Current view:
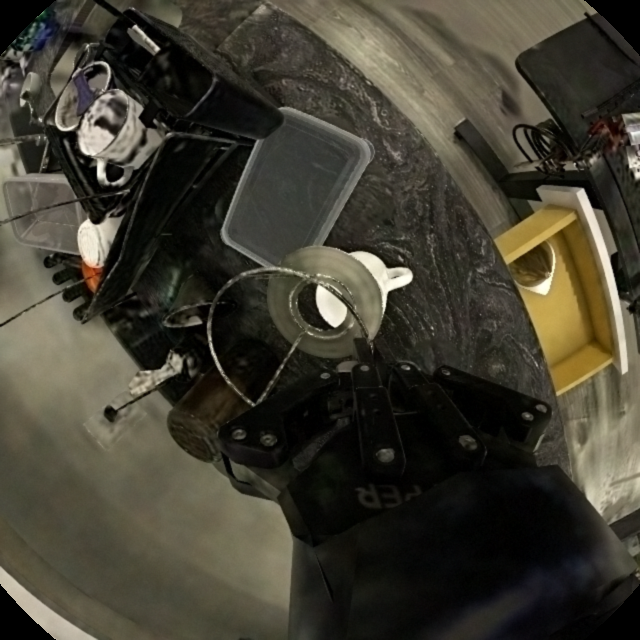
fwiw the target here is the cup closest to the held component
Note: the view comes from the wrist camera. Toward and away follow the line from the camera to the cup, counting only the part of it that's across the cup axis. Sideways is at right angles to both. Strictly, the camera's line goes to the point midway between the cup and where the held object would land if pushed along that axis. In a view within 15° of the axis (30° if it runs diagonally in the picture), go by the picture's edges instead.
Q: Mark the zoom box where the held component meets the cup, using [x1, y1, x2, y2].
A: [220, 160, 440, 380]
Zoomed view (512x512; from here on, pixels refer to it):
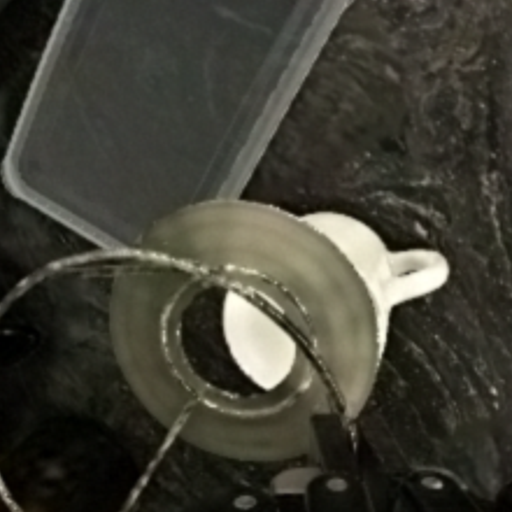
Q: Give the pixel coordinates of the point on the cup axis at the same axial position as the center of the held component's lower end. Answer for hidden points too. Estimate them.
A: (261, 408)
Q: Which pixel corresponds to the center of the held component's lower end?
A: (237, 340)
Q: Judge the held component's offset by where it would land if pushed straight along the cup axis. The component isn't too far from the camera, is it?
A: No, it isn't.
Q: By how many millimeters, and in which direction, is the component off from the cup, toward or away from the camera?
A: 19.5 mm toward the camera
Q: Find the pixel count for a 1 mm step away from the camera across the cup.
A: 1.9
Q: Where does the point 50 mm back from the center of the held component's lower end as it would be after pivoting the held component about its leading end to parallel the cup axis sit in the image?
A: (189, 409)
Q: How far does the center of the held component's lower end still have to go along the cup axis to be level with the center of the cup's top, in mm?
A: Can't tell exactly at this size: roughly 74 to 106 mm. A closer look would help.
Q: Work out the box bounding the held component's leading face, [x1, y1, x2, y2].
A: [109, 199, 379, 460]
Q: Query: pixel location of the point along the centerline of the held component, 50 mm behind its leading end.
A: (186, 407)
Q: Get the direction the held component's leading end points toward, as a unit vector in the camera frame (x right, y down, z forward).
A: [0.30, -0.43, 0.85]
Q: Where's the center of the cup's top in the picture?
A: (302, 328)
